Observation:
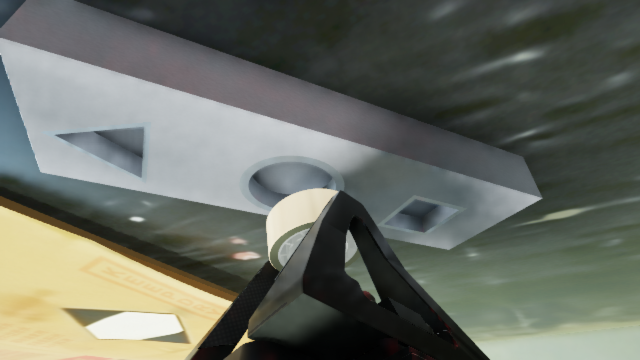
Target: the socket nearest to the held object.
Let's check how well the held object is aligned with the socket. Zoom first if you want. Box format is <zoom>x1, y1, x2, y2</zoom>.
<zoom>260, 90, 470, 300</zoom>
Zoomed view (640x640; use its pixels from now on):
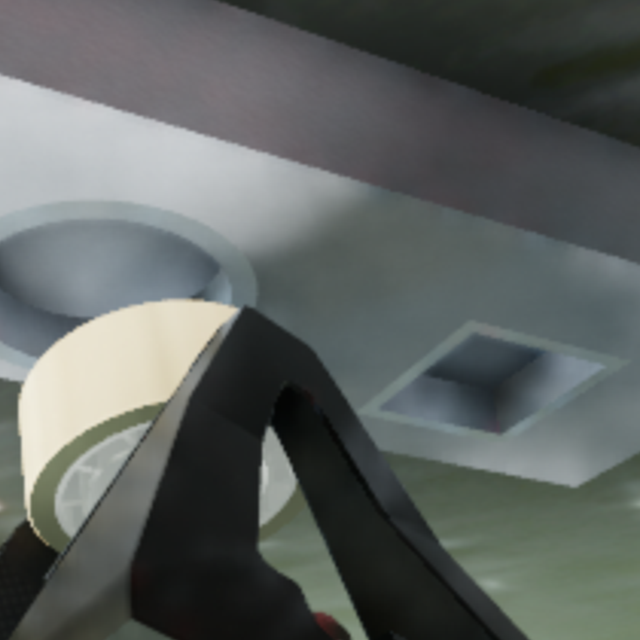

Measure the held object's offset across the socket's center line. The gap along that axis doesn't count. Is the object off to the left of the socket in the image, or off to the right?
It's off to the right.

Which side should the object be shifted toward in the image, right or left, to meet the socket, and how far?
Left, 10 mm

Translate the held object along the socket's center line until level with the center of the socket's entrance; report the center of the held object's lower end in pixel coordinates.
(157, 293)

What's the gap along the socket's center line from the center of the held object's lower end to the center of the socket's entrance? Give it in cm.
1.9 cm

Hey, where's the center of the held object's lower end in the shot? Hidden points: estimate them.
(159, 397)

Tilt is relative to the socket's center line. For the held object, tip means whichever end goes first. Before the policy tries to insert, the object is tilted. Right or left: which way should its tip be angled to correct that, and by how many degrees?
Right, 8 degrees

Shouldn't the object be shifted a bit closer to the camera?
No

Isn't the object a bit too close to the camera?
Yes

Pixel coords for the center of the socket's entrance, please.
(99, 300)

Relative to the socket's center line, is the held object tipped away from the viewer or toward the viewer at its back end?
toward
